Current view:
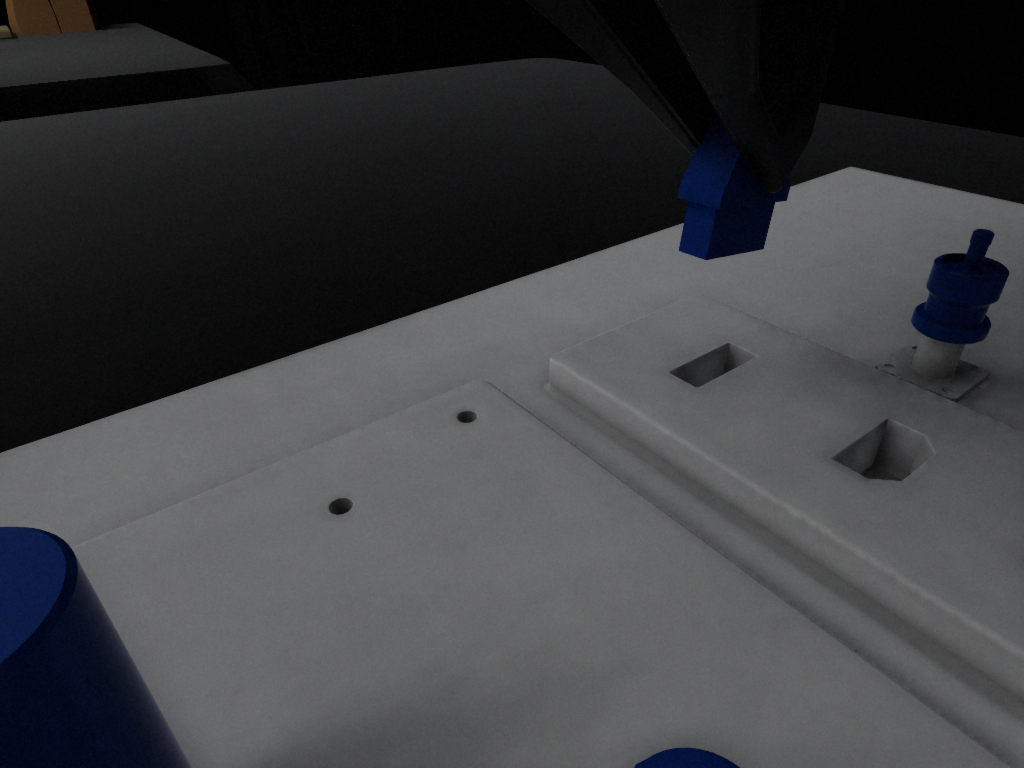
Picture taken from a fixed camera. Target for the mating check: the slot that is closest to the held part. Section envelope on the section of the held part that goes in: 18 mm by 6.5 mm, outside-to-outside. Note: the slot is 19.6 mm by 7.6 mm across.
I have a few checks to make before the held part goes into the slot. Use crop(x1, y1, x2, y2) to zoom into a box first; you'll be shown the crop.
crop(510, 90, 900, 480)
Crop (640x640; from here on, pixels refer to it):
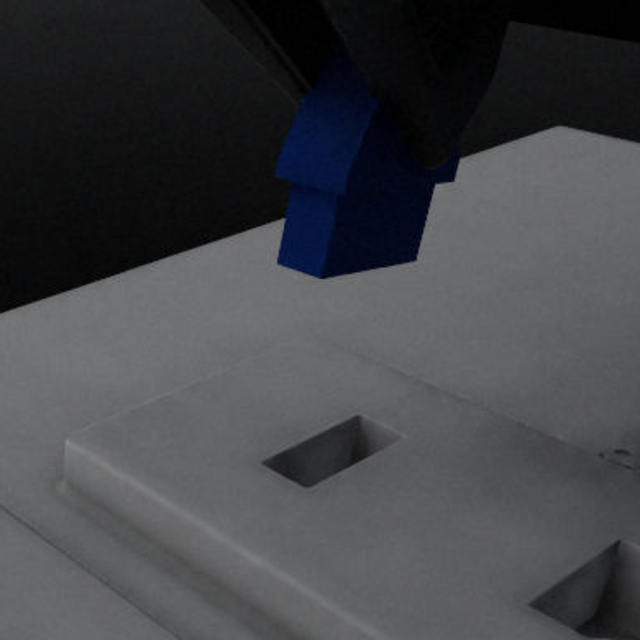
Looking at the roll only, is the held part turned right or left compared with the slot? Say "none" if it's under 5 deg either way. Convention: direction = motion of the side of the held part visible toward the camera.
none
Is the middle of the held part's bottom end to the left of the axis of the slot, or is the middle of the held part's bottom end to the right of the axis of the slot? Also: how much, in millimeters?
Left, 2 mm
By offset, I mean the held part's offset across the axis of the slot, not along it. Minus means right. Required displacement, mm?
-2 mm
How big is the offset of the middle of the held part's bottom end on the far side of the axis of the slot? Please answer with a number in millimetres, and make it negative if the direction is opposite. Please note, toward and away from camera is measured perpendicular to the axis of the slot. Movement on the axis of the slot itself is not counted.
1
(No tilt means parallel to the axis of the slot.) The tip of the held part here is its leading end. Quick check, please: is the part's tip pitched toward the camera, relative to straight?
Yes
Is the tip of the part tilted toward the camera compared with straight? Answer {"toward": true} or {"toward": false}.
{"toward": true}
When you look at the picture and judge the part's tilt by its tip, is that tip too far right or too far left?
The tip is too far left.
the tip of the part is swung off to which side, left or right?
left
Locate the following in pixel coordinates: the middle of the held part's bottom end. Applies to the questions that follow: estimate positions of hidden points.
(347, 262)
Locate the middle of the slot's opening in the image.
(334, 448)
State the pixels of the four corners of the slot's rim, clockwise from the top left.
(260, 462), (359, 413), (407, 435), (307, 488)
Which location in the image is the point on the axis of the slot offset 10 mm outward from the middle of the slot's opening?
(346, 379)
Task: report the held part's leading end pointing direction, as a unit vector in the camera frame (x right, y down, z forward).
[-0.07, 0.89, 0.45]
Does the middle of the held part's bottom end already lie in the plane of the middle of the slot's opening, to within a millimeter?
No
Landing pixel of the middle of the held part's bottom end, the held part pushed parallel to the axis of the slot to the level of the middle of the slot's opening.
(319, 442)
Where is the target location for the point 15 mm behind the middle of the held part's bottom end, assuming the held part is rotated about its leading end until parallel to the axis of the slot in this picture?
(368, 132)
